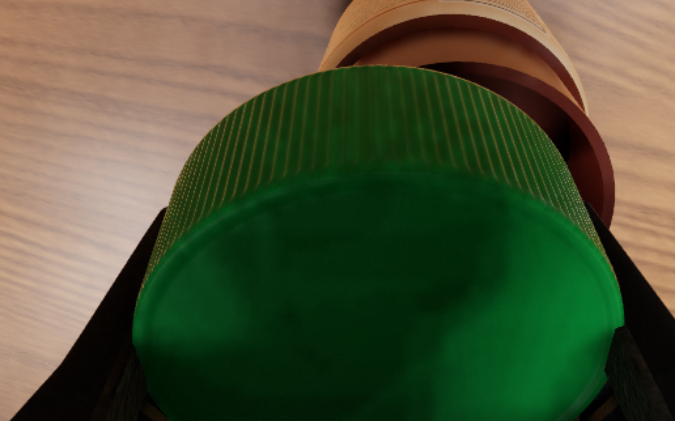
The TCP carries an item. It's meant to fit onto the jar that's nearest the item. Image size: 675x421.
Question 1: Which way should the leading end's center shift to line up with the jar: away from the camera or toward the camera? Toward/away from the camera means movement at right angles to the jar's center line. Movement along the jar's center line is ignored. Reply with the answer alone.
away

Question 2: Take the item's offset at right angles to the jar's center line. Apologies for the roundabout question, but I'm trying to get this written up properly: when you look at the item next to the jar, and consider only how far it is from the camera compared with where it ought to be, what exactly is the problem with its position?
It's too close to the camera

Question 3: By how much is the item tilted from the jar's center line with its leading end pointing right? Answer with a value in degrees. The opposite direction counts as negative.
-4.4

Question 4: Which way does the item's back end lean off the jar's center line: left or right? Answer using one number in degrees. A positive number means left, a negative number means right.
-4.4

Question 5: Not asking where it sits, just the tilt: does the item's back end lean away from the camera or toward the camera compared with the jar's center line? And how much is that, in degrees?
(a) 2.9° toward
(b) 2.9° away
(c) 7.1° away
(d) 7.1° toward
c

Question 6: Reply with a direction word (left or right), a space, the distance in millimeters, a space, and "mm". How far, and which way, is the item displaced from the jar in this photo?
left 13.8 mm

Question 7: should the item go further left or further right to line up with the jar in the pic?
further right
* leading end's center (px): [374, 246]
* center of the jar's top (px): [452, 213]
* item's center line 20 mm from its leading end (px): [379, 341]
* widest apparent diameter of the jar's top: 317 px
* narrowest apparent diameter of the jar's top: 268 px
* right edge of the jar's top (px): [614, 211]
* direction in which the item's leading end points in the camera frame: [-0.03, -0.59, 0.81]
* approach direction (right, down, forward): [0.05, -0.48, 0.87]
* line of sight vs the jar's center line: 32.4°
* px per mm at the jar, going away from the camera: 4.6

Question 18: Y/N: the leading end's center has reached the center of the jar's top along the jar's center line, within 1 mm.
no
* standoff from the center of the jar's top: 11.9 mm
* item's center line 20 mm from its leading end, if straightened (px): [367, 329]
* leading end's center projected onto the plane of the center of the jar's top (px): [377, 209]
